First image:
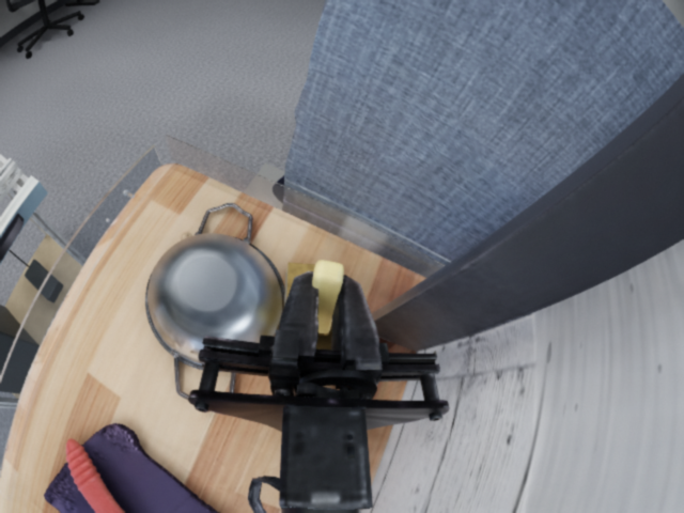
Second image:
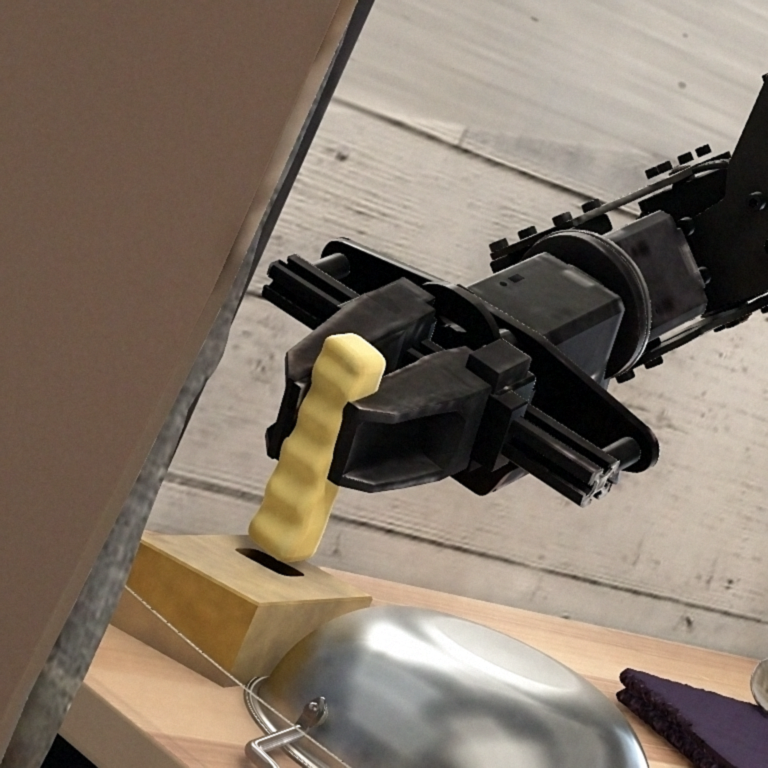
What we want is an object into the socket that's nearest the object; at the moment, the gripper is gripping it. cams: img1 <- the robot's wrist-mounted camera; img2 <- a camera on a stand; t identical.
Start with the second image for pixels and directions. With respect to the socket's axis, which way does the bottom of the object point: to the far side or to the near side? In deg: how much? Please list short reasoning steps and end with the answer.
If it were straight, the object would be seen about 79° from end-on
It's seen about 63° from end-on
Its top leans 79 - 63 = 16° to the near side, so its bottom points to the far side
=> far side, 16°

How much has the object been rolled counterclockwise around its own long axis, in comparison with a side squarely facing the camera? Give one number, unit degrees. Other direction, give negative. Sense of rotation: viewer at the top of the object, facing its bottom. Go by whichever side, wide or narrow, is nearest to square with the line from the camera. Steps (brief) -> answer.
Across its bottom, its midline runs from [258, 533] to [298, 565]
Square to the camera, that would run from [250, 538] to [305, 559]
So it's rolled about 35° clockwise
=> -35

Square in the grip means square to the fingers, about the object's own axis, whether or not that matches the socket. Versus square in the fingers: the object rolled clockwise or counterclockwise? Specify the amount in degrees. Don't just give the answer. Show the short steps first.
Across its bottom, its midline runs from [258, 533] to [298, 565]
Square in the fingers, that would run from [256, 533] to [300, 564]
So it's rolled about 6° clockwise
=> clockwise, 6°

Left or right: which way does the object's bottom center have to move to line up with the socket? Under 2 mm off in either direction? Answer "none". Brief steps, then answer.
Bottom at [278, 549], socket at [269, 562]
Gap along the axis ≈ 3.5 mm
Pushed straight in, it lands at [272, 562]
Its miss has a component of 2.7 px right
Scale that way ≈ 4.36 px/mm
Offset = 2.7 / 4.36 = 0.6 mm
=> none

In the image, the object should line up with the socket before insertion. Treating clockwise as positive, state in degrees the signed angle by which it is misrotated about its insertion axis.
+10°

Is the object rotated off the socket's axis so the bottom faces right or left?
right

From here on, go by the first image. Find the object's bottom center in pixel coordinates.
[318, 325]

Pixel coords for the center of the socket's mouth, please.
[317, 325]

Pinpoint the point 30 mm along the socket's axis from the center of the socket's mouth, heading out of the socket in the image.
[328, 313]

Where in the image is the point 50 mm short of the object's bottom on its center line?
[328, 274]

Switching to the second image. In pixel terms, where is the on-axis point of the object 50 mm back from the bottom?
[350, 362]

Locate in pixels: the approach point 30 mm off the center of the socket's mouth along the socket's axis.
[320, 443]

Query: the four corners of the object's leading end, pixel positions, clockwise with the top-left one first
[242, 536], [274, 529], [314, 561], [281, 568]

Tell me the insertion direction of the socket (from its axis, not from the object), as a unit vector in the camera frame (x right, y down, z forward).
[-0.39, 0.91, 0.13]

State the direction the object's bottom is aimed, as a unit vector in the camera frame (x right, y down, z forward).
[-0.34, 0.85, 0.40]

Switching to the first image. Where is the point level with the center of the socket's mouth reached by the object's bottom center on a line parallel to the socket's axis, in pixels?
[317, 326]
